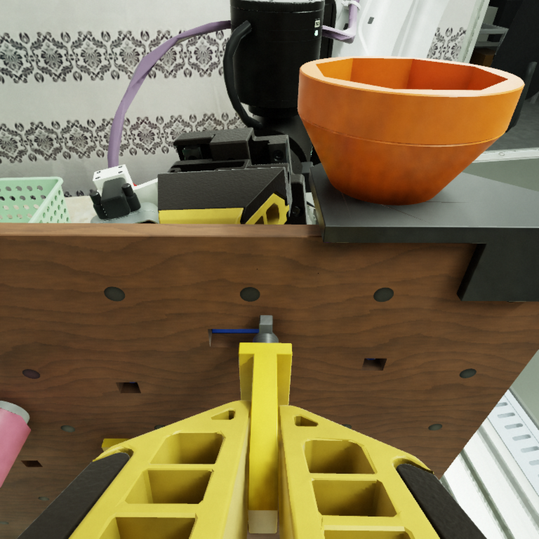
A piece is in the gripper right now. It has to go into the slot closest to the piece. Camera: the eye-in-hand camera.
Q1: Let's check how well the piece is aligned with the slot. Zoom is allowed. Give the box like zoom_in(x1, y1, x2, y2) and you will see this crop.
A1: zoom_in(90, 229, 400, 539)
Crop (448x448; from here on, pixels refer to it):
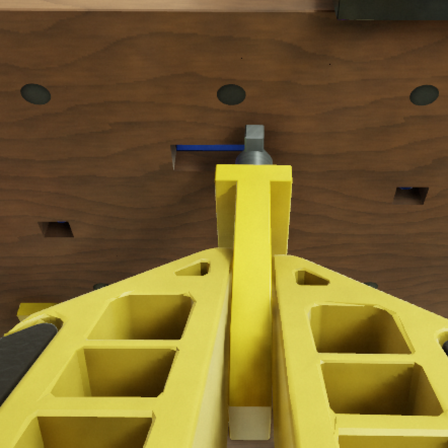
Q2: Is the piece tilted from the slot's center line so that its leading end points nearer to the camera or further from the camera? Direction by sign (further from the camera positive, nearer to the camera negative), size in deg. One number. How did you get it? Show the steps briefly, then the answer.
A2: If it were straight, the piece would be seen about 49° from end-on
It's seen about 46° from end-on
Its tail end leans 49 - 46 = 3° nearer to the camera, so its leading end points further from the camera
=> 3
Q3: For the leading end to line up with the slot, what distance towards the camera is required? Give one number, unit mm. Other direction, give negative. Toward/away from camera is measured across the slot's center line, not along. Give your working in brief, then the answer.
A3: Leading end at [254, 150], slot at [211, 157]
Gap along the axis ≈ 2.1 mm
Pushed straight in, it lands at [254, 143]
Its miss has a component of 15.8 px nearer to the camera
Scale that way ≈ 2.91 px/mm
Offset = 15.8 / 2.91 = 5.4 mm
=> -5.4
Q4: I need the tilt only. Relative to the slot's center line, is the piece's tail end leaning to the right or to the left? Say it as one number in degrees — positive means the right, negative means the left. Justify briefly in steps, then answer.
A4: Leading end at [254, 150]
50 mm back along its center line: [250, 402]
If it were straight, that would be at [255, 408]
The difference has a component of 6.6 px to the left
At about 6.78 px/mm, that's 6.6 / 6.78 = 1.0 mm
Its tail end leans asin(1.0 / 50) = 1° that way, so its leading end points to the right
=> -1
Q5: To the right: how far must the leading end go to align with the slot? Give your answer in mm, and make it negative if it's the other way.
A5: -9.6
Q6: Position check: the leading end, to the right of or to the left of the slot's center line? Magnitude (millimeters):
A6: right, 9.6 mm
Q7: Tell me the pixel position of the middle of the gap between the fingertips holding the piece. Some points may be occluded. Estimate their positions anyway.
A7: [252, 281]
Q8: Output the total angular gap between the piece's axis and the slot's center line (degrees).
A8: 3 deg
